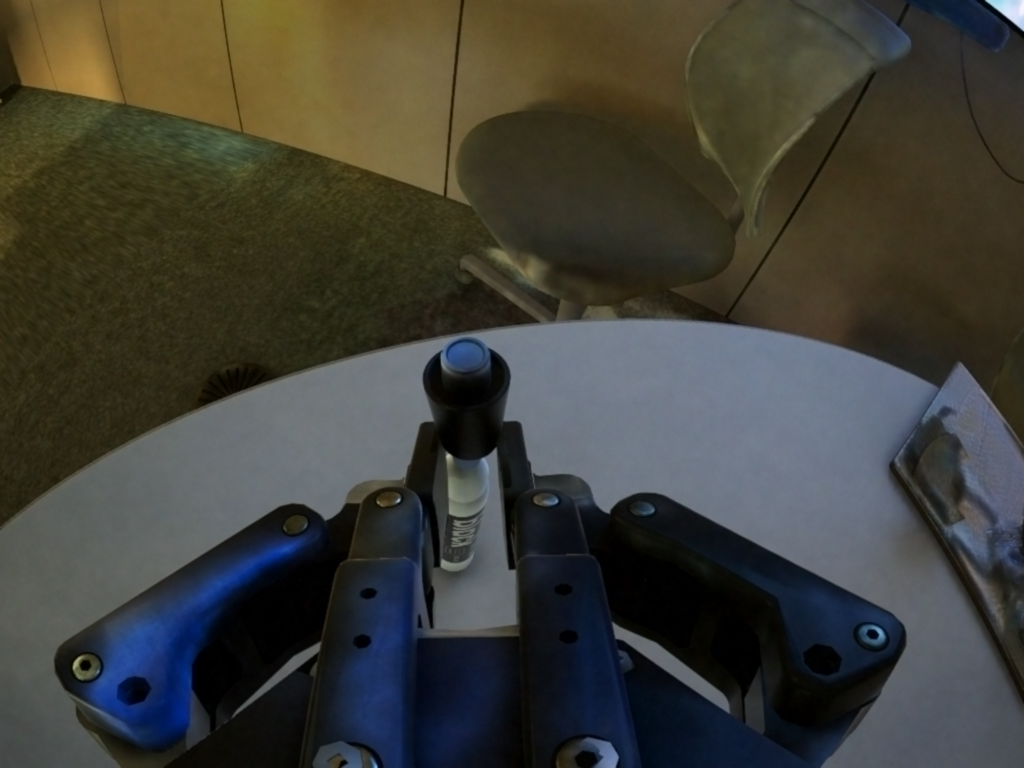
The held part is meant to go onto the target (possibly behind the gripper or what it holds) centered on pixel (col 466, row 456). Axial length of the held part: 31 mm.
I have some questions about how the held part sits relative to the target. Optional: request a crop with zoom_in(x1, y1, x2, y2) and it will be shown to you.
zoom_in(380, 370, 540, 530)
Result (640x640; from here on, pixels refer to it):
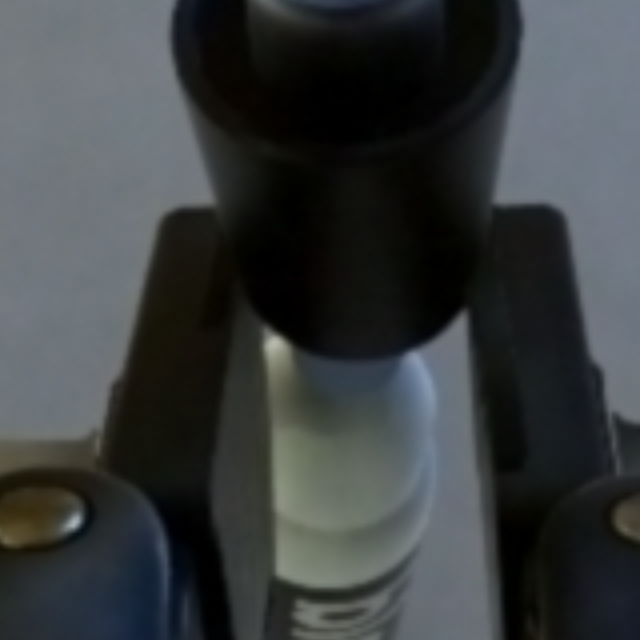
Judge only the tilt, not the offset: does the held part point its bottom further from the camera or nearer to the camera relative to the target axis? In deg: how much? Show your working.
If it were straight, the held part would be seen about 28° from end-on
It's seen about 33° from end-on
Its upper end leans 33 - 28 = 5° further from the camera, so its bottom points nearer to the camera
So: 5 degrees nearer
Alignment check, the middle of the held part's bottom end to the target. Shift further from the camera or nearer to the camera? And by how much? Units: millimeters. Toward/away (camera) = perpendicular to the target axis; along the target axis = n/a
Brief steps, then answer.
Bottom at [359, 261], target at [347, 345]
Gap along the axis ≈ 16.9 mm
Pushed straight on, it lands at [343, 371]
Its miss has a component of 26.2 px nearer to the camera
Scale that way ≈ 12.9 px/mm
Offset = 26.2 / 12.9 = 2.0 mm
So: 2.0 mm further
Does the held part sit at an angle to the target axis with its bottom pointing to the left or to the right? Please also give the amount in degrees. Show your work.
Bottom at [359, 261]
20 mm back along its center line: [348, 62]
If it were straight, that would be at [384, 92]
The difference has a component of 40.5 px to the left
At about 18.26 px/mm, that's 40.5 / 18.26 = 2.2 mm
Its upper end leans asin(2.2 / 20) = 6° that way, so its bottom points to the right
So: 6 degrees right
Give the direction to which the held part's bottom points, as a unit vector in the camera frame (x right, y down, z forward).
[-0.03, 0.63, 0.78]
